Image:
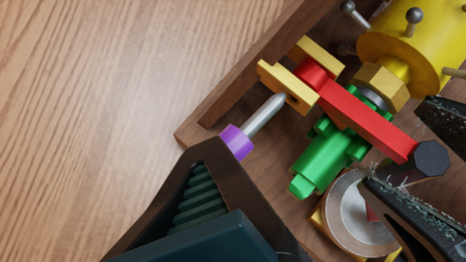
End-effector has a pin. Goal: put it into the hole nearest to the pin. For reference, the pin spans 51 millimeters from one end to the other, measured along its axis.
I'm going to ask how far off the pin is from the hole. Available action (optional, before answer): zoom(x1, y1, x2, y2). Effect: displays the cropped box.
zoom(220, 60, 320, 160)
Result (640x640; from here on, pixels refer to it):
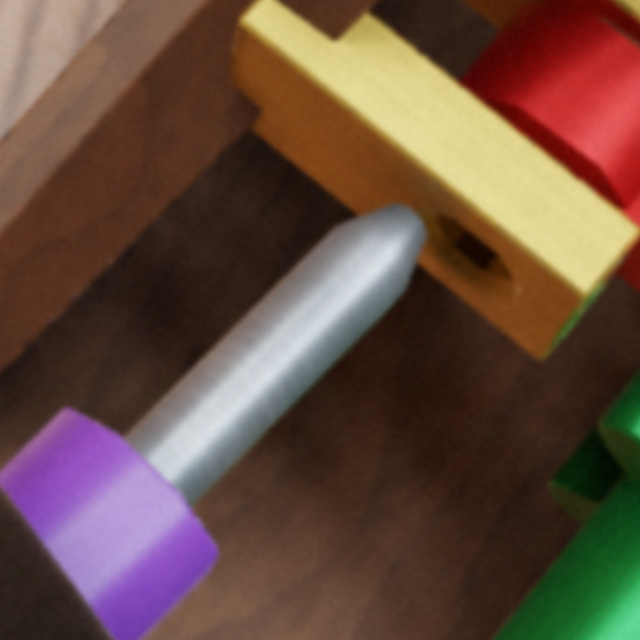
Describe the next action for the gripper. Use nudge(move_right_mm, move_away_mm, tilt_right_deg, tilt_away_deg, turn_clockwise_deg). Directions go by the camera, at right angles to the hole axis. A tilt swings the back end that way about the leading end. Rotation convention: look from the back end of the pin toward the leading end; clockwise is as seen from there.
nudge(4.2, 3.0, 4, 2, 0)
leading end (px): (411, 217)
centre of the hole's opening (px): (466, 255)
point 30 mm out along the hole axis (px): (171, 606)
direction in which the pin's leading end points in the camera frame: [0.69, -0.69, 0.22]
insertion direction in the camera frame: [0.64, -0.75, 0.18]
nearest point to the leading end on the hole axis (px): (453, 271)
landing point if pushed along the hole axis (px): (425, 201)
